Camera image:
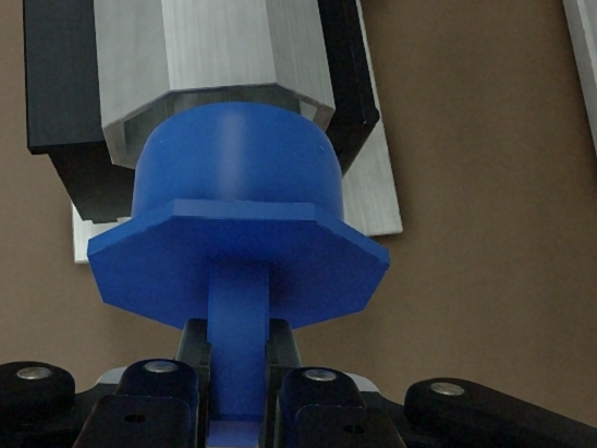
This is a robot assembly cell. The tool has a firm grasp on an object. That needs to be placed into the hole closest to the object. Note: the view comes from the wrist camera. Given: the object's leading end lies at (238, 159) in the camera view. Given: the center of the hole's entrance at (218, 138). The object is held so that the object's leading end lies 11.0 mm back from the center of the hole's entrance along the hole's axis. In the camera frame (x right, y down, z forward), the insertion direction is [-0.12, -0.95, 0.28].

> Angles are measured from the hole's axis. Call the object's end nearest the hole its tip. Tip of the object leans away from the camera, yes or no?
Yes

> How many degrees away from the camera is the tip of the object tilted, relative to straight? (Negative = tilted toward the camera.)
12°

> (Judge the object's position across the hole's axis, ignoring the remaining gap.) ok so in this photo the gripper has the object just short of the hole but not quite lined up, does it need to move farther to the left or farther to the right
farther to the left

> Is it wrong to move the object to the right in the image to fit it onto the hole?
Yes

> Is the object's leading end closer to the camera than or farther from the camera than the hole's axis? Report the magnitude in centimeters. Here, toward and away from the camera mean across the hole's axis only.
Closer, 1.20 cm

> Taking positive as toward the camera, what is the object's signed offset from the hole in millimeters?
+12.0 mm
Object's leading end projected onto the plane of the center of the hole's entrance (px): (233, 117)
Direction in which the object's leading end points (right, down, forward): [0.01, -0.88, 0.47]

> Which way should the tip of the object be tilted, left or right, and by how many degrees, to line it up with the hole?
Left, 7 degrees
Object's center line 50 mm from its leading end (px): (235, 361)
